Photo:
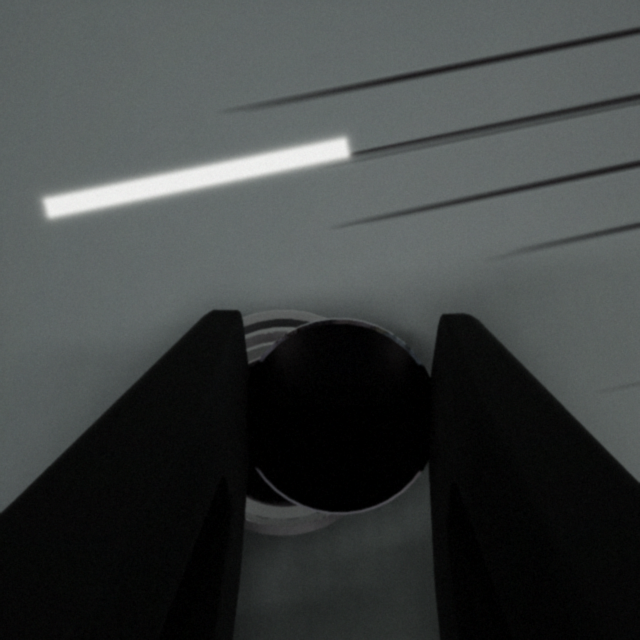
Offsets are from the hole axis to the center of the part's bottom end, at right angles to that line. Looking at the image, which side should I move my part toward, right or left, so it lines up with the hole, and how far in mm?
Left, 5 mm
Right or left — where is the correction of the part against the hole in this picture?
Left
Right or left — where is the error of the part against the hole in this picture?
Right
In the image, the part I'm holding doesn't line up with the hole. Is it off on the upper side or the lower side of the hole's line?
upper
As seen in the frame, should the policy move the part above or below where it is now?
Below
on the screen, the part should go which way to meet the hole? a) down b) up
a
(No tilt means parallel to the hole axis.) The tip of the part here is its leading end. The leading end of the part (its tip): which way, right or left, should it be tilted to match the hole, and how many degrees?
Left, 6°
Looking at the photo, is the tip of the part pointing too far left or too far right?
It's pointing too far right.
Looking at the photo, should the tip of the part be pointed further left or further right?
It should be pointed further left.
